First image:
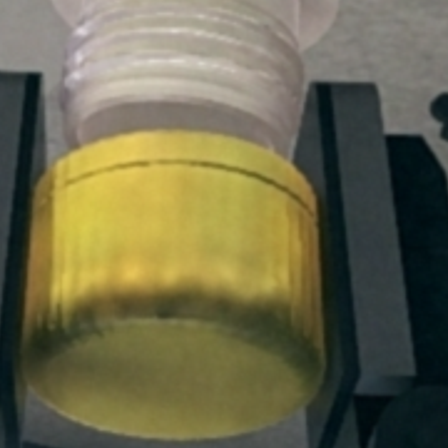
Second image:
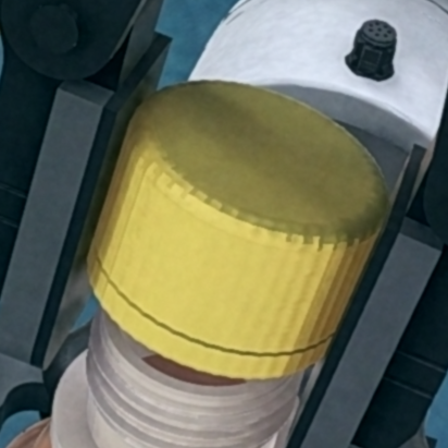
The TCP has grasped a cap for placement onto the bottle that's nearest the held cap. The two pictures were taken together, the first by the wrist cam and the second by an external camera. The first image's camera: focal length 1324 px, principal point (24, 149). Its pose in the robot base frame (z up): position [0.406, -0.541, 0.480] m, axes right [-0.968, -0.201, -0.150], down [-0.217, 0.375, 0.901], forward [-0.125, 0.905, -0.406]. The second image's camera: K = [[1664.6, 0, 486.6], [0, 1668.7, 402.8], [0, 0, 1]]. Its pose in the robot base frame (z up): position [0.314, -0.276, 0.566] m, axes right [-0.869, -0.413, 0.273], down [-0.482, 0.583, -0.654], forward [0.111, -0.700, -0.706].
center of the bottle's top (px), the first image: (174, 146)
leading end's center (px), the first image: (172, 206)
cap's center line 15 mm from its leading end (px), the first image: (171, 330)
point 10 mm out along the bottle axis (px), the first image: (164, 230)
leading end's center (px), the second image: (213, 295)
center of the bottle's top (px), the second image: (205, 320)
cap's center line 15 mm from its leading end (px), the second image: (250, 195)
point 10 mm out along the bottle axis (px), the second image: (218, 262)
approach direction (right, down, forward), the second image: [-0.27, 0.65, 0.71]
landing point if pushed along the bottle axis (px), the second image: (205, 331)
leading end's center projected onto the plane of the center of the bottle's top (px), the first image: (178, 153)

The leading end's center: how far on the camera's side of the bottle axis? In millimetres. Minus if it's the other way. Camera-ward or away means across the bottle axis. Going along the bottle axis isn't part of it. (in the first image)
-2

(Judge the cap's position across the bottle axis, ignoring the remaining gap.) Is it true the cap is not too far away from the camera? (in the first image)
No

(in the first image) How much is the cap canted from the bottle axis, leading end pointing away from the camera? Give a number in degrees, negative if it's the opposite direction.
9

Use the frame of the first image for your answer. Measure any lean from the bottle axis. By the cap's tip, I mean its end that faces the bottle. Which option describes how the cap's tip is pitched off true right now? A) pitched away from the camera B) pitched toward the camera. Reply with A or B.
A

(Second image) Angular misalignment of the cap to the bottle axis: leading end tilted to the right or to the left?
left
